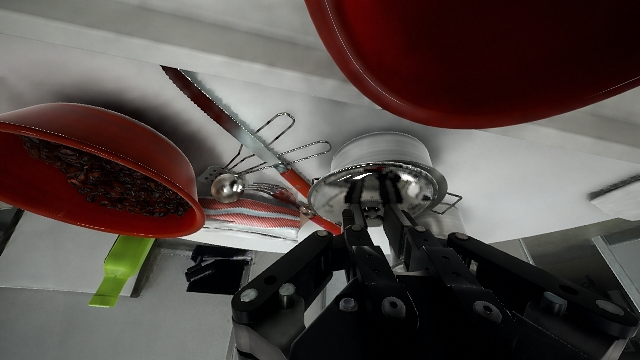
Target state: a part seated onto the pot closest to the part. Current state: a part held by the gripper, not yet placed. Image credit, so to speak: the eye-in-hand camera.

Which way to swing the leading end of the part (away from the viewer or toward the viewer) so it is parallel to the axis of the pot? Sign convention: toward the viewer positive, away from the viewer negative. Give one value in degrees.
-1
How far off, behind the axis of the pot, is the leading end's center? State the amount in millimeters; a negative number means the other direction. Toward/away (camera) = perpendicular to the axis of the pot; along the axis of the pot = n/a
-19.1
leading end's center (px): [369, 199]
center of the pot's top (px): [382, 199]
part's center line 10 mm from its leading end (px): [370, 211]
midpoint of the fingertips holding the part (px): [371, 215]
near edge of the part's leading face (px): [363, 161]
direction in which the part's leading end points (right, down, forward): [0.03, -0.83, 0.56]
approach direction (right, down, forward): [0.04, -0.82, 0.57]
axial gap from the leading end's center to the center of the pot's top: 9.2 mm
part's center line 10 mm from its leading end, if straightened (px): [370, 211]
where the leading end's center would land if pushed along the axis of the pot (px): [368, 189]
